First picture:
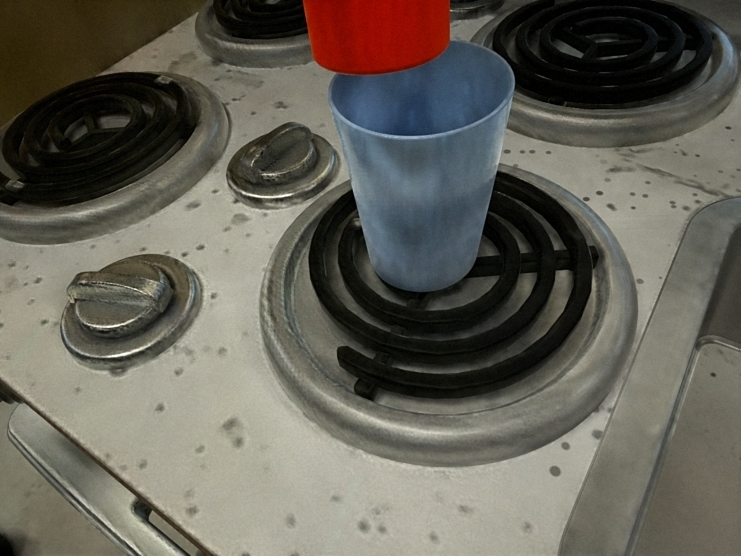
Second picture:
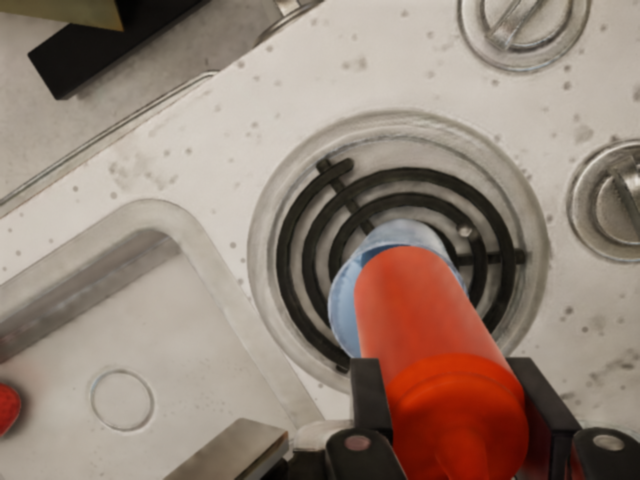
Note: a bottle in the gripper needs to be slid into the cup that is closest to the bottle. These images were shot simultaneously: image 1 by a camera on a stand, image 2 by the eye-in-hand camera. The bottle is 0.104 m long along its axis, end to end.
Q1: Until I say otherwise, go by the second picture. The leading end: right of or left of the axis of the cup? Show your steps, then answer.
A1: Leading end at (404, 293), cup at (397, 310)
Gap along the axis ≈ 10.6 mm
Pushed straight in, it lands at (404, 285)
Its miss has a component of 5.8 px right
Scale that way ≈ 2.97 px/mm
Offset = 5.8 / 2.97 = 2.0 mm
Answer: right

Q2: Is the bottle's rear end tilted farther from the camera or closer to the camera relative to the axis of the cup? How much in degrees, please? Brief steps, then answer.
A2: If it were straight, the bottle would be seen about 16° from end-on
It's seen about 21° from end-on
Its rear end leans 21 - 16 = 5° farther from the camera, so its leading end points closer to the camera
Answer: farther, 5°

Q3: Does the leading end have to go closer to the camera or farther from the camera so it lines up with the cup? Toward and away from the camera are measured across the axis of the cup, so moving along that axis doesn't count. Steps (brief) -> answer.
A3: The second picture: leading end at (404, 293), cup at (397, 310)
The first picture: leading end at (381, 51), cup at (419, 83)
Let g be the gap along the axis, d the offset away from the second picture's camera, and s the offset to the right in the second picture
s ≈ 2.0 mm
In the second picture it looks -5.5 mm out along the axis: 0.3 g + 0.95 d - 0.01 s = -5.5
In the first picture it looks 8.1 mm out along the axis: 0.86 g + 0.22 d + 0.46 s = 8.1
Solving: g = 10.7 mm, d = -9.1 mm
Answer: farther

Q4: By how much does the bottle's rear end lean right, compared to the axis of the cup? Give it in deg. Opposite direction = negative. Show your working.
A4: Leading end at (404, 293)
50 mm back along its center line: (428, 362)
If it were straight, that would be at (402, 348)
The difference has a component of 26.9 px right
At about 3.98 px/mm, that's 26.9 / 3.98 = 6.8 mm
Its rear end leans asin(6.8 / 50) = 8° that way, so its leading end points left
Answer: 8
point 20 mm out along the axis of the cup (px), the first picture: (415, 3)
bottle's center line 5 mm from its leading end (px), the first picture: (379, 29)
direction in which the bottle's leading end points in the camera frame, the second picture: [-0.01, -0.27, 0.96]
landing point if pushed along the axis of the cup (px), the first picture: (385, 90)
